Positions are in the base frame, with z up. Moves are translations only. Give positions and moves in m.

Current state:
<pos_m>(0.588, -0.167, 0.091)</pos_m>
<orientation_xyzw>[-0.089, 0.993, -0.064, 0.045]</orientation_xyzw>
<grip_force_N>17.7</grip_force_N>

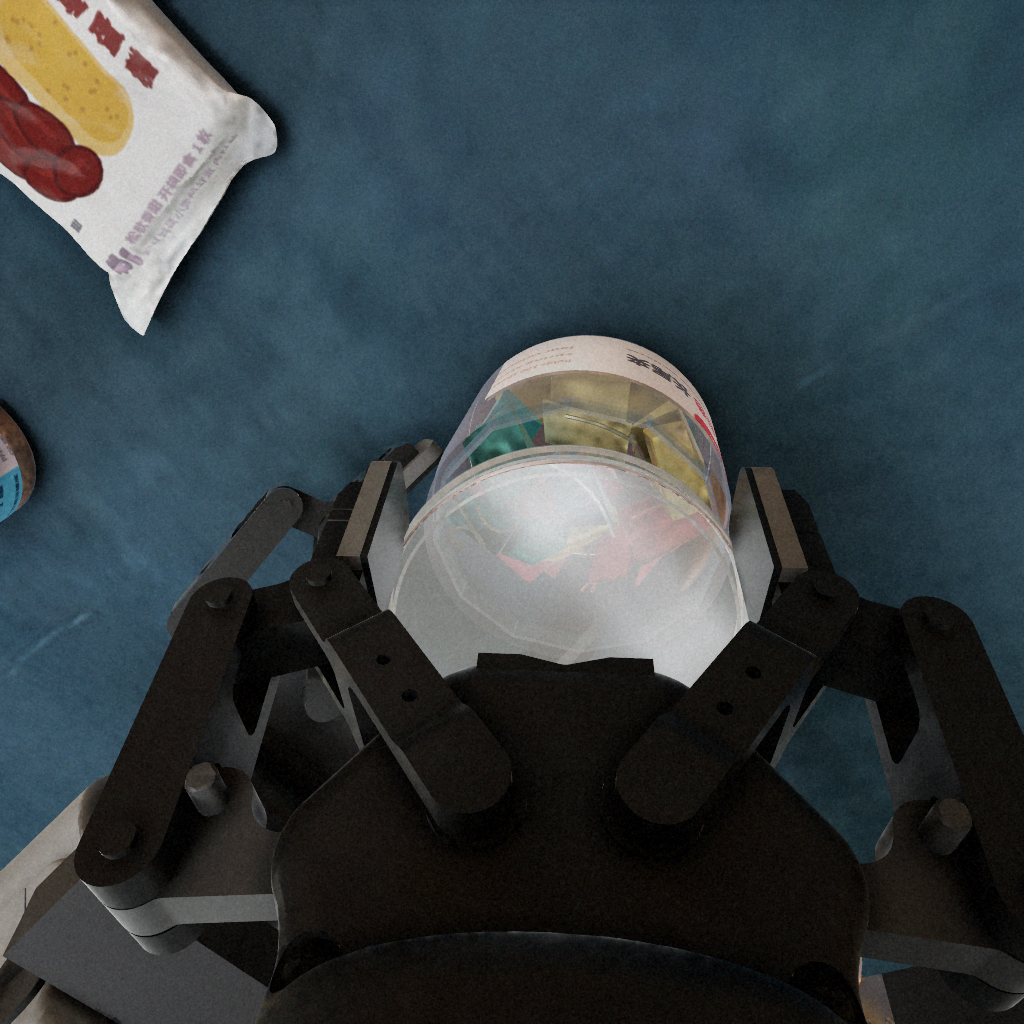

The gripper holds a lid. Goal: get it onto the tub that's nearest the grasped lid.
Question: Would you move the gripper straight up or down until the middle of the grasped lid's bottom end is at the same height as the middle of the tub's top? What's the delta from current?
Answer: (0.000, 0.000, -0.031)
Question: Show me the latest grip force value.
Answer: 17.7 N
